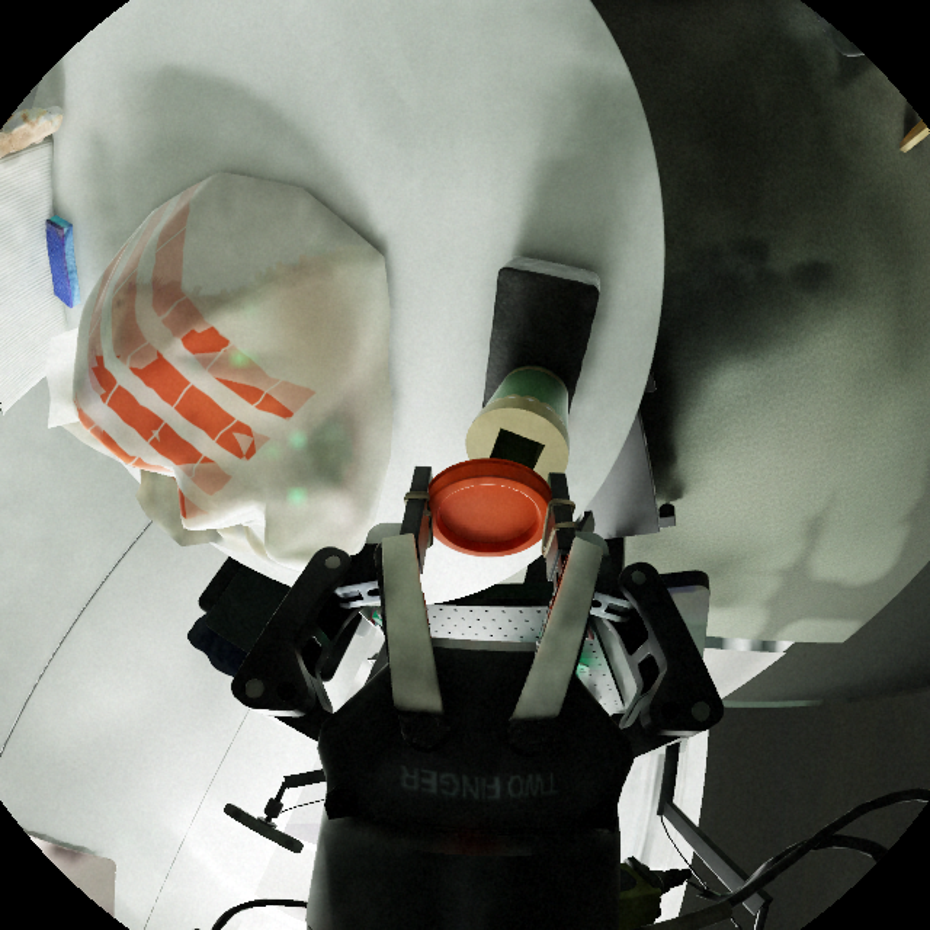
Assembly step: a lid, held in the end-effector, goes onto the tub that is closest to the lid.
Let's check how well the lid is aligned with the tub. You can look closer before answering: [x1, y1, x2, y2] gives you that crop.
[400, 350, 630, 580]
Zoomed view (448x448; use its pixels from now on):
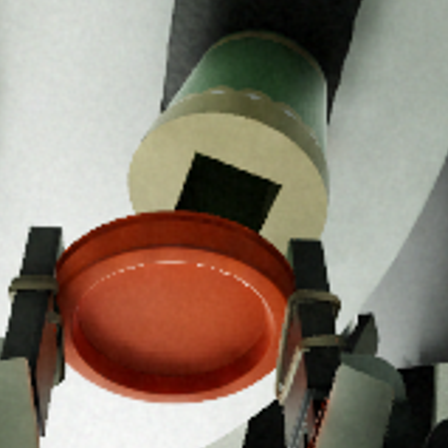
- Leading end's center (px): [172, 306]
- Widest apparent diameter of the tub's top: 204 px
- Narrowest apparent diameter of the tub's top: 157 px
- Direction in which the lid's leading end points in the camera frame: [0.06, -0.67, 0.74]
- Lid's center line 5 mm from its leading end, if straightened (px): [166, 324]
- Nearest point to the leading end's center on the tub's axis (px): [196, 294]
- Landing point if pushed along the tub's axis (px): [204, 214]
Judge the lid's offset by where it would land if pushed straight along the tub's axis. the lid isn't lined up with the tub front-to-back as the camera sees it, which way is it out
back, away from the camera
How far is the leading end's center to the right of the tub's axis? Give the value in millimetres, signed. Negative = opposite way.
-3.7
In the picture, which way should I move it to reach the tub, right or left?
right
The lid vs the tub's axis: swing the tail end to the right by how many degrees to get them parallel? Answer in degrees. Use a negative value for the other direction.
-13
